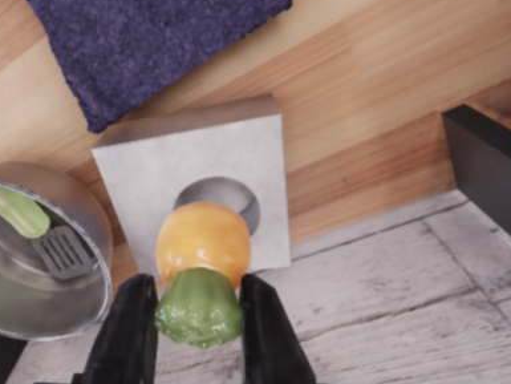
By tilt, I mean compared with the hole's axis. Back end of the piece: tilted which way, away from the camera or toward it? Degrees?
Away from the camera, 10°
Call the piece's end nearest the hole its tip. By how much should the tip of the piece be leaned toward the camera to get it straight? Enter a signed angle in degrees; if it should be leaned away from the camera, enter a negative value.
-10°
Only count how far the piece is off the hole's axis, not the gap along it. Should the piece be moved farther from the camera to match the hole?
Yes
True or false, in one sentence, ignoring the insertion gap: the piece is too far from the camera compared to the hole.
False, it is not too far from the camera.
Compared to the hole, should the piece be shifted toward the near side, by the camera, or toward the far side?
Toward the far side, 6 mm.
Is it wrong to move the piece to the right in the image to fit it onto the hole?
No
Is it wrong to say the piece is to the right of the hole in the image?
Yes
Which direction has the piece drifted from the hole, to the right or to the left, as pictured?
It has drifted to the left.
